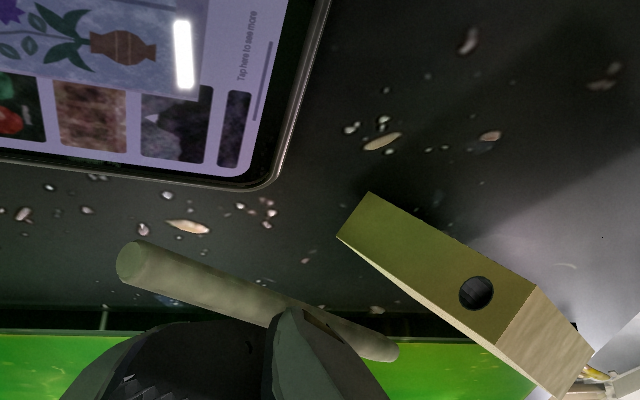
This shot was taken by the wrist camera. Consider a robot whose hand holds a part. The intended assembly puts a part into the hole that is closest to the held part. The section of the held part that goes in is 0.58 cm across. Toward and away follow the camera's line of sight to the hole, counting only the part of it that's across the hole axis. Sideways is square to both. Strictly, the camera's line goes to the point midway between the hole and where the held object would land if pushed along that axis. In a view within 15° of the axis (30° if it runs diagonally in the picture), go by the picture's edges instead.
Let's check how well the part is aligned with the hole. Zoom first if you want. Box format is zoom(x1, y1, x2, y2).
zoom(300, 170, 530, 400)
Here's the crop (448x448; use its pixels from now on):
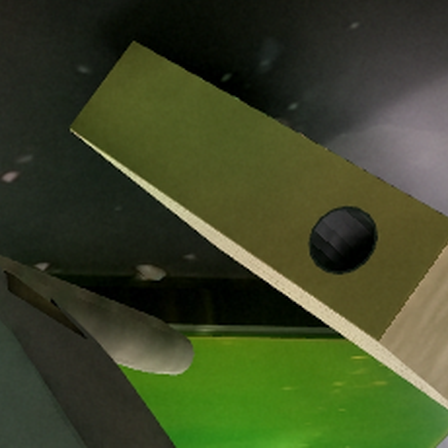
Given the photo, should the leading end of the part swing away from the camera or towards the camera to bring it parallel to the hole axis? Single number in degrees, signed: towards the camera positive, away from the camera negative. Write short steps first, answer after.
Leading end at x=184, y=357
20 mm back along its center line: x=86, y=322
If it were straight, that would be at x=84, y=292
The difference has a component of 18.6 px towards the camera
At about 8.02 px/mm, that's 18.6 / 8.02 = 2.3 mm
Its tail end leans asin(2.3 / 20) = 7° that way, so its leading end points away from the camera
=> 7
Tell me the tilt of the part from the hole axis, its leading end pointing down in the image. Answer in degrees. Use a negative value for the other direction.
-6
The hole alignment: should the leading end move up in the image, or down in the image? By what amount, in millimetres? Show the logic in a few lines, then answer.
Leading end at x=184, y=357, hole at x=342, y=239
Gap along the axis ≈ 15.9 mm
Pushed straight in, it lands at x=251, y=400
Its miss has a component of 182.4 px down in the image
Scale that way ≈ 8.4 px/mm
Offset = 182.4 / 8.4 = 21.7 mm
=> 21.7 mm up
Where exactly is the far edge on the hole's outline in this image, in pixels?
x=318, y=223
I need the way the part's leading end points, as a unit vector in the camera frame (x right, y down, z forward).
[0.57, 0.35, 0.75]
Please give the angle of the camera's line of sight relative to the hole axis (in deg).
33
